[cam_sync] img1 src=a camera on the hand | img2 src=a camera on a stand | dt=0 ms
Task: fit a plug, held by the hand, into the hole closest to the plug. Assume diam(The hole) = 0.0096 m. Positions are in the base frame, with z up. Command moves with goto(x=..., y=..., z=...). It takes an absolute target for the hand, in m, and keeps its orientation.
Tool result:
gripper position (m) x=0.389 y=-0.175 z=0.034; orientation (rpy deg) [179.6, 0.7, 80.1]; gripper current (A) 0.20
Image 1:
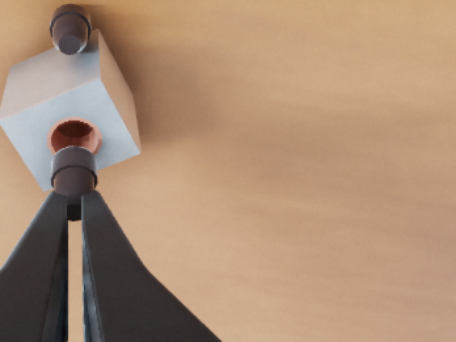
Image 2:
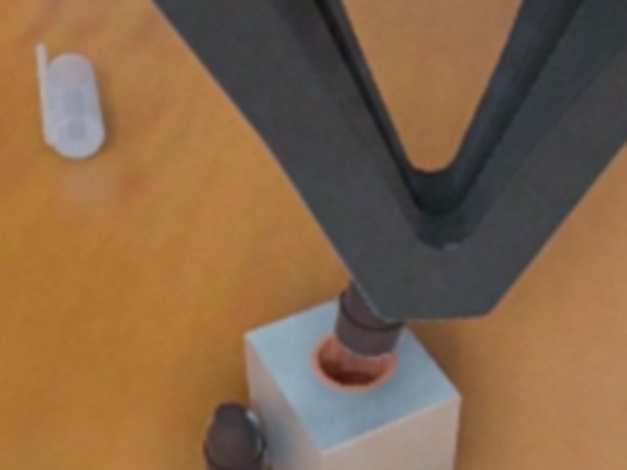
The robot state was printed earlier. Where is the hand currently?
x=0.389 y=-0.175 z=0.034
